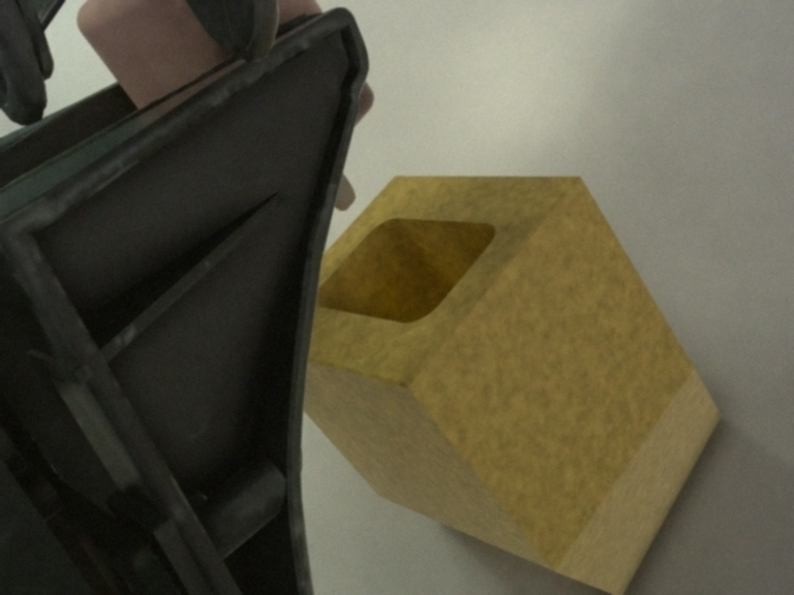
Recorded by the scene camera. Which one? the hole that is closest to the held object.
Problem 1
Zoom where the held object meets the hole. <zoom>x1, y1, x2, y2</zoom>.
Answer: <zoom>200, 0, 640, 440</zoom>
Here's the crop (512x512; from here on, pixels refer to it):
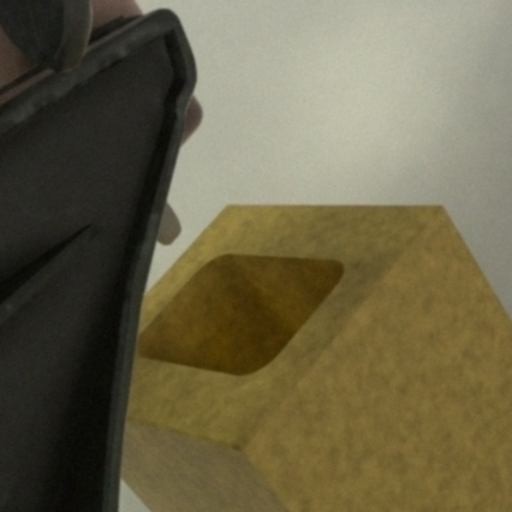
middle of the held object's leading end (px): (151, 242)
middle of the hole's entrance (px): (233, 309)
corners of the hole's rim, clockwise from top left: (213, 252), (356, 261), (257, 379), (122, 353)
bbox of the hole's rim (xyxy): [122, 252, 356, 379]
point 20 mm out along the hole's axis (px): (175, 231)
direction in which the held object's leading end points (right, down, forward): [0.51, 0.74, 0.45]
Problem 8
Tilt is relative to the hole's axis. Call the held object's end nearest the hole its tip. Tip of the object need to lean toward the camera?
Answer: No
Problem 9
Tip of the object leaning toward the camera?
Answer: Yes
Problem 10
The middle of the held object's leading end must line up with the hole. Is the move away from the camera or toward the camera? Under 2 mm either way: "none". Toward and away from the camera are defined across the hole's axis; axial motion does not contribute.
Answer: toward
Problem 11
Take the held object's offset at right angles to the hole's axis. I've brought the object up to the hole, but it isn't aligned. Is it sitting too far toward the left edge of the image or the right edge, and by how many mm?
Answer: The left edge, 4.8 mm
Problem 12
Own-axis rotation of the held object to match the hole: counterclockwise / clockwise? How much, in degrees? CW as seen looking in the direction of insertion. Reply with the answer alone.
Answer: clockwise, 11 degrees
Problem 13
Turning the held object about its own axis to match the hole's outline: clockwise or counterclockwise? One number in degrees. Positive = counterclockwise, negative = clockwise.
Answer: -11
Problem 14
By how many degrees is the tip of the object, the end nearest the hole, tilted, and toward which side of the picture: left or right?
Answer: 2° to the left
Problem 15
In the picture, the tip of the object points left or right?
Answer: left
